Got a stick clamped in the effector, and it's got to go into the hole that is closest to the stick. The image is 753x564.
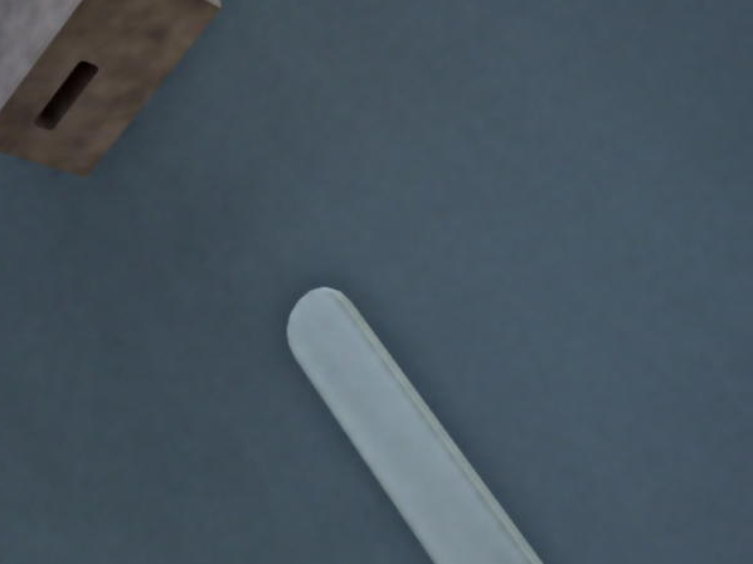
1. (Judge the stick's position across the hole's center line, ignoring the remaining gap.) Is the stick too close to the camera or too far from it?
Too far

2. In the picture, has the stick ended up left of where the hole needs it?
No

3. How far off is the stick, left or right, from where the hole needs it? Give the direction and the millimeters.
6.8 mm right

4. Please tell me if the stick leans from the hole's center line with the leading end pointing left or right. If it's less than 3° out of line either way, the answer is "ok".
ok

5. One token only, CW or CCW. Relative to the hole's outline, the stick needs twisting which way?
CW
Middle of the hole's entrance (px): x=66, y=96
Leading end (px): x=302, y=301
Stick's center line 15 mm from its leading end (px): x=408, y=452
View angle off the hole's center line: 46°
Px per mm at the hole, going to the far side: 8.5
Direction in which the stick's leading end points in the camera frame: [-0.53, -0.72, 0.45]
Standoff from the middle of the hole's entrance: 28.2 mm
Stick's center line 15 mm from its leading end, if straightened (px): x=407, y=452
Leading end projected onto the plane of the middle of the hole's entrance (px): x=145, y=75
